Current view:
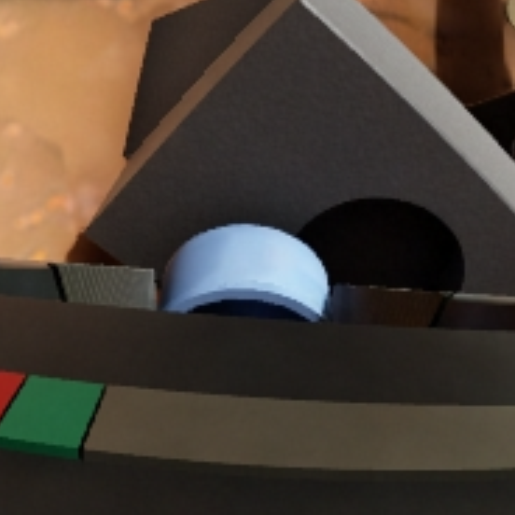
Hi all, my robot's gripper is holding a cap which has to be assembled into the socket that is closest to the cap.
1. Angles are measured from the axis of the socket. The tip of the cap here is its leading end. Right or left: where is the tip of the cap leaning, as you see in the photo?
left
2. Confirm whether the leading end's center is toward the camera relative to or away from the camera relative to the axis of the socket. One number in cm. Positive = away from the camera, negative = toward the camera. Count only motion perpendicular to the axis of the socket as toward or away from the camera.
+0.38
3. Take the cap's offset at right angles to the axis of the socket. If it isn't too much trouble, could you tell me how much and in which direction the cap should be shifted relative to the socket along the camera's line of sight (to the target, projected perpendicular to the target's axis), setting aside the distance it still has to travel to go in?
3.8 mm toward the camera
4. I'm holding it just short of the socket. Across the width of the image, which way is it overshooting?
To the left.
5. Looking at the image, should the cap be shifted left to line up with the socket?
No
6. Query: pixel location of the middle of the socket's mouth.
(374,276)
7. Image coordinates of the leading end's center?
(245,286)
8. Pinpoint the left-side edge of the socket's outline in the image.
(283,267)
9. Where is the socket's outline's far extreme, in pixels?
(362,342)
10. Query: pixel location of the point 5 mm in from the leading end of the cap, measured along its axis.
(244,303)
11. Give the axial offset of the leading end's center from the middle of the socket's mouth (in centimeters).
0.24 cm
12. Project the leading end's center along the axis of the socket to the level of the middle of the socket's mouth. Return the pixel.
(247,278)
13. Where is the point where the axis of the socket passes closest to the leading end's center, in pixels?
(374,284)
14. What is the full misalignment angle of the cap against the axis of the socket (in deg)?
7 degrees
